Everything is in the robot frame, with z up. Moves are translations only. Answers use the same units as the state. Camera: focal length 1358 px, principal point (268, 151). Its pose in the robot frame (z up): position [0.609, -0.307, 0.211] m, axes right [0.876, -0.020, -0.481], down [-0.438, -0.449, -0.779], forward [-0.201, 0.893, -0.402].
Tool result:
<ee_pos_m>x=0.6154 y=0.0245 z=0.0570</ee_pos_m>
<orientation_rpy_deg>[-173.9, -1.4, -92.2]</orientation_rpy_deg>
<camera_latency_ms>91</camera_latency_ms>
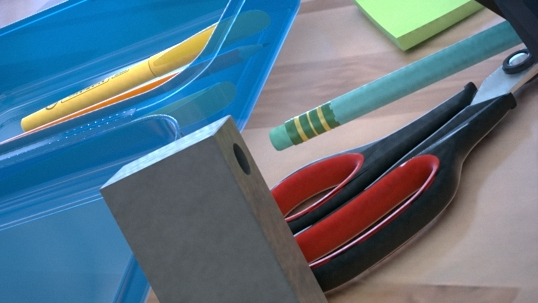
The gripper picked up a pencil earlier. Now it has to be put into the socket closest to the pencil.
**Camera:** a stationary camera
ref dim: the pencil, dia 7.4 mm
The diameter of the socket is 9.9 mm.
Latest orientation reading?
[-173.9, -1.4, -92.2]

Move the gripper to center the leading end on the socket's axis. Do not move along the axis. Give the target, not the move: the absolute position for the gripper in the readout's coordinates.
x=0.6153 y=0.0220 z=0.0574

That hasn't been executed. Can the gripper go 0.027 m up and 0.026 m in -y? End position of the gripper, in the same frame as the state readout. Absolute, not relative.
x=0.6154 y=-0.0015 z=0.0840
